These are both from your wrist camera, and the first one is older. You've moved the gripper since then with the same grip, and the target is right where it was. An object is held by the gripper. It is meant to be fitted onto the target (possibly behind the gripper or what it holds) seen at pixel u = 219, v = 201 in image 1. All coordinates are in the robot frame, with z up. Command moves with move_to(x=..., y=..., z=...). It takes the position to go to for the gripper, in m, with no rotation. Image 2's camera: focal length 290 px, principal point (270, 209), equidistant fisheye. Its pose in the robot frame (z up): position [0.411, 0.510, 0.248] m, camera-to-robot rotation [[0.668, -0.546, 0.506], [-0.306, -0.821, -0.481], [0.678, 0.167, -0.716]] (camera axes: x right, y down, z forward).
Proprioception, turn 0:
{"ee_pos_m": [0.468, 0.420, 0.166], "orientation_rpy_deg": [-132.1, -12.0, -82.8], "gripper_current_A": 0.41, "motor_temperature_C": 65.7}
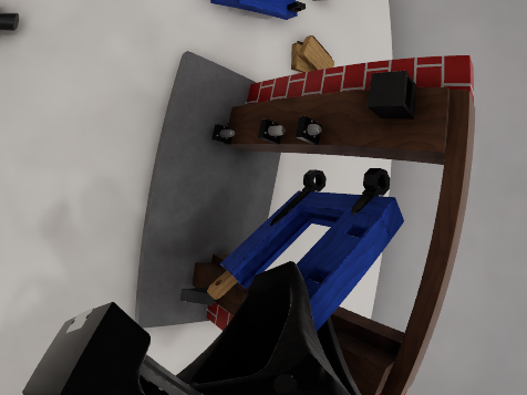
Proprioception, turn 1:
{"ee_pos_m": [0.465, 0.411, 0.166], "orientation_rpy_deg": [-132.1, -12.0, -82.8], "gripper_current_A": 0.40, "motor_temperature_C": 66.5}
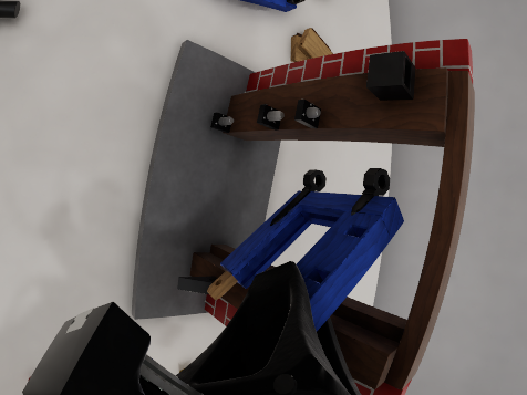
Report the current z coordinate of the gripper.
0.166
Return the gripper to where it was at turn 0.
move_to(x=0.468, y=0.420, z=0.166)
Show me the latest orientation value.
[-132.1, -12.0, -82.8]
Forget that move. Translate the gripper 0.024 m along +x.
move_to(x=0.489, y=0.411, z=0.166)
